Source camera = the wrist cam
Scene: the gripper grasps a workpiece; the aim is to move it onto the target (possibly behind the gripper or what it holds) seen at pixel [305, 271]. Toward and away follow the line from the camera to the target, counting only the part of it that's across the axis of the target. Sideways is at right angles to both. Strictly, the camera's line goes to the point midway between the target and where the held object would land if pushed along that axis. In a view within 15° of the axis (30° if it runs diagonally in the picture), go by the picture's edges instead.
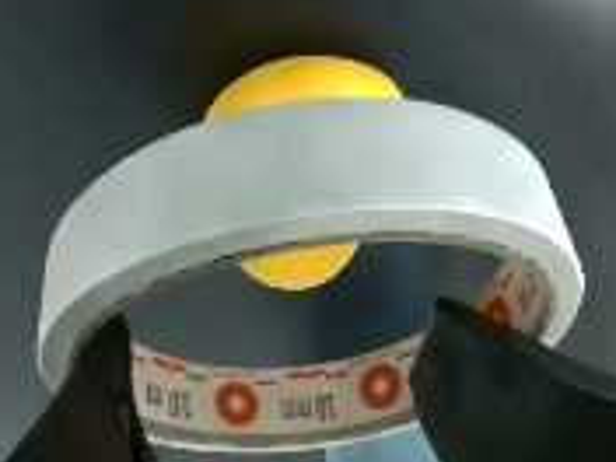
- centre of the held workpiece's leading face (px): x=304, y=278
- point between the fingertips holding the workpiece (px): x=282, y=347
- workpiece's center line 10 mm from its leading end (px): x=310, y=329
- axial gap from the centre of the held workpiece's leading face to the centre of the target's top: 5.8 mm
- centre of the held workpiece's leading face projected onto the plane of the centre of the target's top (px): x=297, y=252
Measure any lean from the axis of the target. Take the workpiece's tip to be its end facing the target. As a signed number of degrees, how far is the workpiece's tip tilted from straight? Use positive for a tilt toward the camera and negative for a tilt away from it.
+5°
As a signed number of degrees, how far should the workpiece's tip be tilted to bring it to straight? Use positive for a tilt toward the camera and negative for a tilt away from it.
-5°
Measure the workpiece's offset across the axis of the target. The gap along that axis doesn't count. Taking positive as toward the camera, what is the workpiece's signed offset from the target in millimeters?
+6.4 mm
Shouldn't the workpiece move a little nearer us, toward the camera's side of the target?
No
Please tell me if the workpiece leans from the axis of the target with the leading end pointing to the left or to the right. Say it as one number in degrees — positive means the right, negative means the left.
5
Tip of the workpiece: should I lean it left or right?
Left.
